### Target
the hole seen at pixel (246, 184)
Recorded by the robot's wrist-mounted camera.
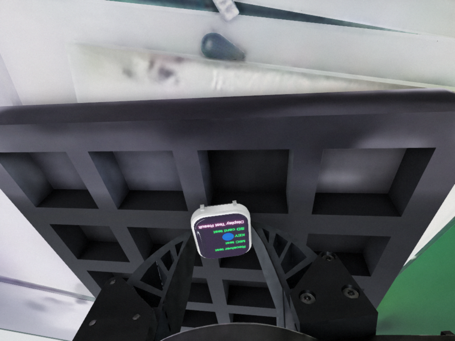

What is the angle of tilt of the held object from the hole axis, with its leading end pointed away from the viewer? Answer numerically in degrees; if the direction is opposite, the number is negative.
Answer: 3
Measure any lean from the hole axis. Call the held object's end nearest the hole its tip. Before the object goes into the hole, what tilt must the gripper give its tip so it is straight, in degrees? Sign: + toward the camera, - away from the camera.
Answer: +3°
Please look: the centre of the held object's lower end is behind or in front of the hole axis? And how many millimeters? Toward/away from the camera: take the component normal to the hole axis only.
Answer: behind, 28 mm
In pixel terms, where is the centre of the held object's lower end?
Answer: [221, 224]
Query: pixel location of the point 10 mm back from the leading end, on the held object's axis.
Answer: [222, 236]
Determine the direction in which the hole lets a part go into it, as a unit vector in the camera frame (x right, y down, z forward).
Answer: [0.11, -0.61, 0.78]
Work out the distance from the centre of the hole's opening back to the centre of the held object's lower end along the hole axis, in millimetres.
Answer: 12 mm
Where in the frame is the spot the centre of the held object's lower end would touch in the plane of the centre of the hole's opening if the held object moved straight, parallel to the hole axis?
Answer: [224, 211]
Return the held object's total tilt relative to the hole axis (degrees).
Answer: 12°
